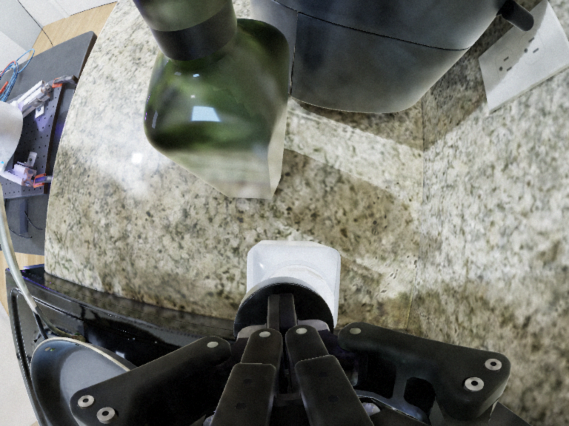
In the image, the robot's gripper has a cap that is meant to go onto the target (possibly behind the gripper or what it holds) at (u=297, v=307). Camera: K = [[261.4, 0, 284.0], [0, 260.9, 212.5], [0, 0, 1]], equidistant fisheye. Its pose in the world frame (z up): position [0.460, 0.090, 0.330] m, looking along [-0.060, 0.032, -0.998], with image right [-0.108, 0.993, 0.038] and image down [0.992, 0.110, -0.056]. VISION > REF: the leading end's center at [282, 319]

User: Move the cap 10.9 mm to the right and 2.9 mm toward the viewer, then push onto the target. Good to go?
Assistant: Yes. It's already straight, so go ahead.
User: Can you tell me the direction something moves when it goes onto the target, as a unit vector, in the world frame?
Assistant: [0.00, 0.00, -1.00]
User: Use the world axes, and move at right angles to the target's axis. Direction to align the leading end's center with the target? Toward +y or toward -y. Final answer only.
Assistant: +y
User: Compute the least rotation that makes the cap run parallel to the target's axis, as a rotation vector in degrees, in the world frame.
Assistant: [1, 0, 0]
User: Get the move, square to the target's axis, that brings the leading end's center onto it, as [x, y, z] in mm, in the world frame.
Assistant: [-5.8, 9.7, 0.0]
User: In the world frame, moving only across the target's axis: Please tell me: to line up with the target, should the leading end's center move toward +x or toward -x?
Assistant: -x
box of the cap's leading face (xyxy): [237, 276, 326, 358]
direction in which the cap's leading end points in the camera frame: [-0.06, 0.06, 1.00]
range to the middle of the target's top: 17.3 cm
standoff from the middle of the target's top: 10.0 mm
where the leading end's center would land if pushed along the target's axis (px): [282, 314]
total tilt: 1°
